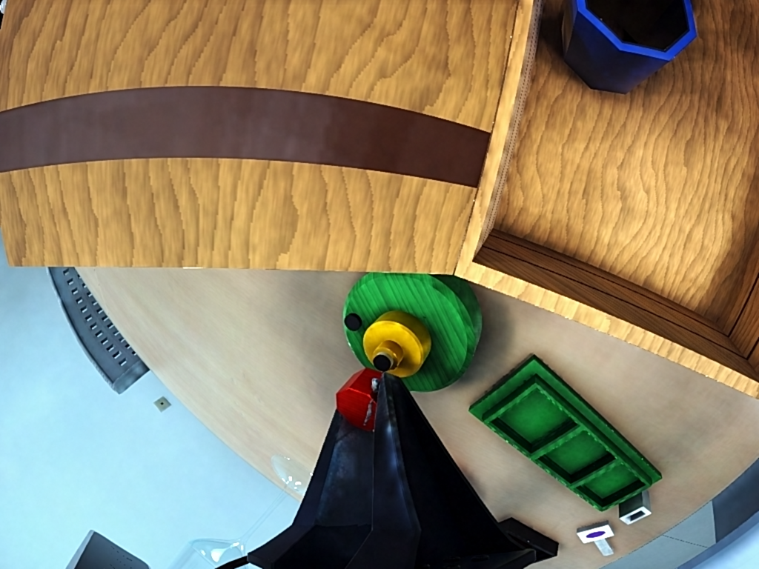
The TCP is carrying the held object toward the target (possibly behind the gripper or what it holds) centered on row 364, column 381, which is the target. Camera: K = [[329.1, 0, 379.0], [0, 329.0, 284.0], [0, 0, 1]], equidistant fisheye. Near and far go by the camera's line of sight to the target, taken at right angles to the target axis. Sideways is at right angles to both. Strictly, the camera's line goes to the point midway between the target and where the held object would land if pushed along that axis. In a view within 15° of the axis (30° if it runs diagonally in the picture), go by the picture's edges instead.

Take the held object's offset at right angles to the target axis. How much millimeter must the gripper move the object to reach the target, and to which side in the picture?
4.6 mm to the left

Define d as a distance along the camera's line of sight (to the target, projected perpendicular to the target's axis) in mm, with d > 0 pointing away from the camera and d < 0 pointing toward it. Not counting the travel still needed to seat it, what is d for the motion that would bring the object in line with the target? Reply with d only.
-3.1
